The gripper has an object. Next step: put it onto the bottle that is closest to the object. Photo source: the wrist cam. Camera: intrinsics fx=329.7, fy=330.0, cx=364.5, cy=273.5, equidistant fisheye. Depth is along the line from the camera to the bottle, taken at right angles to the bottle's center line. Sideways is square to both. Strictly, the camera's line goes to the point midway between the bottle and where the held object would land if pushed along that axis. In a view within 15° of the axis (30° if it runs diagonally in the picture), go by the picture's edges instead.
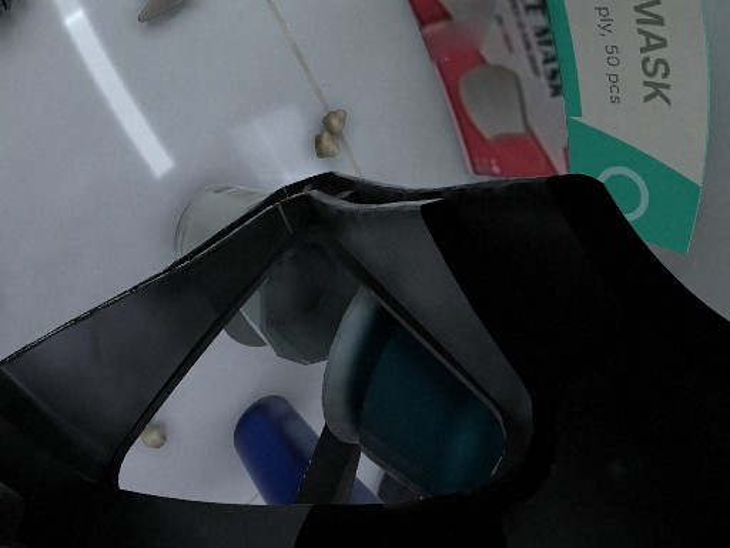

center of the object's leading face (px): (414, 339)
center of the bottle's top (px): (324, 303)
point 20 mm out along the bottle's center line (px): (383, 340)
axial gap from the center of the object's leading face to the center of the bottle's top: 25 mm
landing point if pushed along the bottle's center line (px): (335, 294)

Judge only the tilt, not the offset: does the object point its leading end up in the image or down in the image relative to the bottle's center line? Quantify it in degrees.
down, 0.4°

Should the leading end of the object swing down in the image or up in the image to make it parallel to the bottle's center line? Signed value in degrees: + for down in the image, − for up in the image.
-0.4

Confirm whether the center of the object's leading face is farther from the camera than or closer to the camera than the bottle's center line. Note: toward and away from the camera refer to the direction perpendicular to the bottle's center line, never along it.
farther

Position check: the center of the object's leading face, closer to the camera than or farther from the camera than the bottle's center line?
farther

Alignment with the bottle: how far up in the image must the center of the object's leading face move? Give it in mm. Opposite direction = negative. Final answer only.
-3

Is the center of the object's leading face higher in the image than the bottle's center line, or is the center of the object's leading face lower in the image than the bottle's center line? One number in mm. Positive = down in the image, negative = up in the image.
-3
